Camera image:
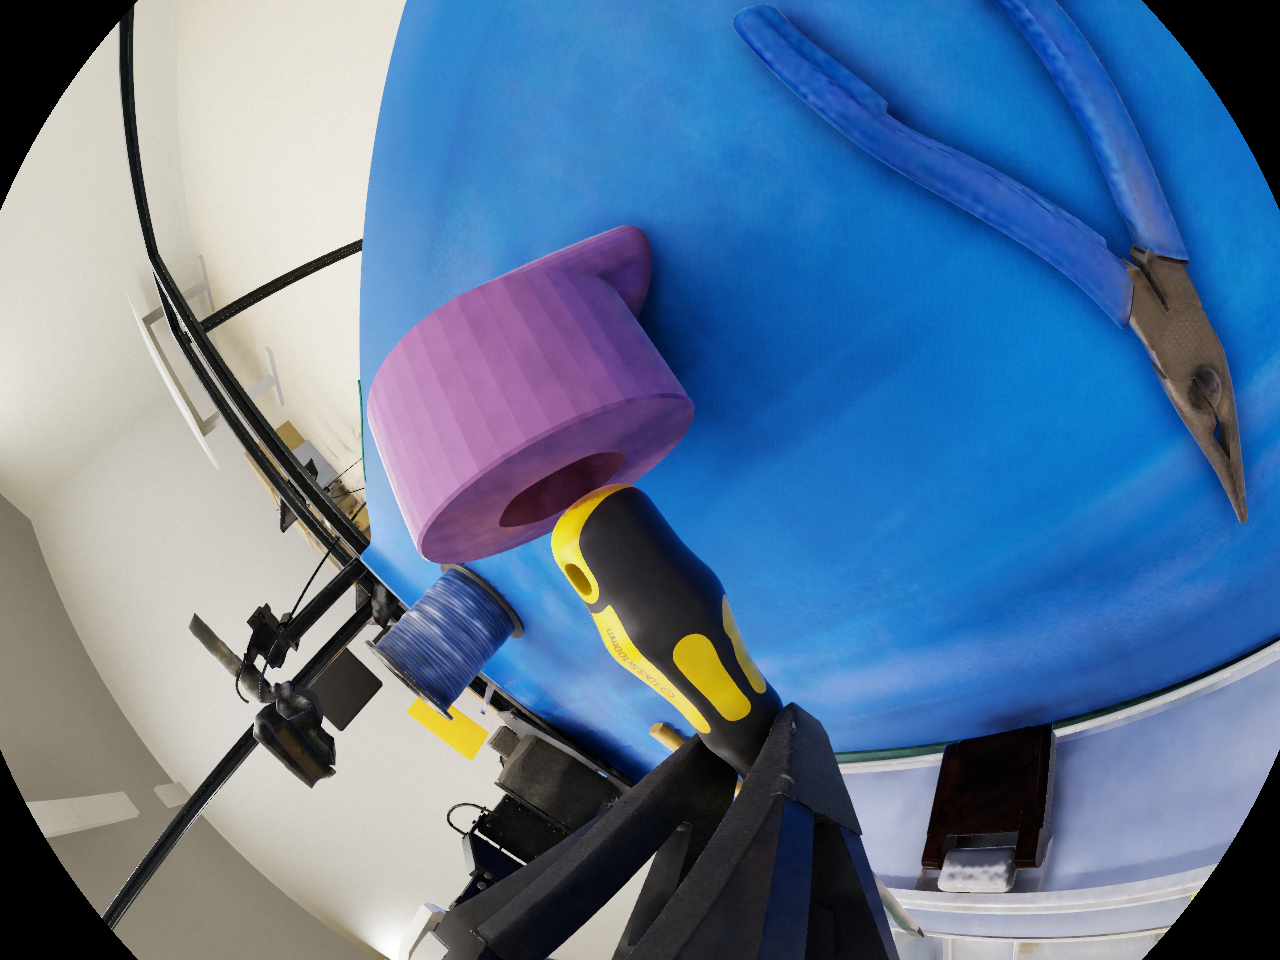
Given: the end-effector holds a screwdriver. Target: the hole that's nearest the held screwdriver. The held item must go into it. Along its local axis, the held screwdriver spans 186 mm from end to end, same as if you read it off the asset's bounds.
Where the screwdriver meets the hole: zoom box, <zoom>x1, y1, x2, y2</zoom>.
<zoom>380, 420, 920, 960</zoom>
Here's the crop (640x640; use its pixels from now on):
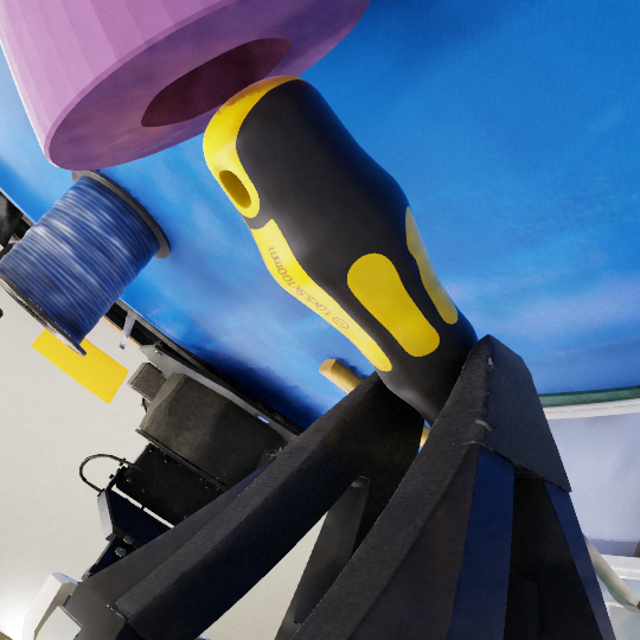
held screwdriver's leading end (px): [238, 92]
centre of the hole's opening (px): [217, 84]
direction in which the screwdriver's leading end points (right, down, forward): [-0.57, -0.82, 0.07]
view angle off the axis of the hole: 75°
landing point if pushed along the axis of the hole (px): [232, 81]
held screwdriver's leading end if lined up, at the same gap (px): [223, 96]
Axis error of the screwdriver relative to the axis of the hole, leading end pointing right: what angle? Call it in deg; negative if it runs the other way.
-5
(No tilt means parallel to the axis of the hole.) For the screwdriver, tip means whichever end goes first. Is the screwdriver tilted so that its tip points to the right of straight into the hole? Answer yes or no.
no
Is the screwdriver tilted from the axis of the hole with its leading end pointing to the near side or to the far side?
near side
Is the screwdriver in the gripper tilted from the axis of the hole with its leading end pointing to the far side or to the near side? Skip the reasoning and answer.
near side
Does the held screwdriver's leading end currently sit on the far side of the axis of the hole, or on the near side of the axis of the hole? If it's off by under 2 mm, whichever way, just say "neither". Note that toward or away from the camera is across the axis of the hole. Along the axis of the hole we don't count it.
far side
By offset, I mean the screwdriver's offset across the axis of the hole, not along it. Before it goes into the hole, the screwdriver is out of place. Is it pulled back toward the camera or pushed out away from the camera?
Pushed out
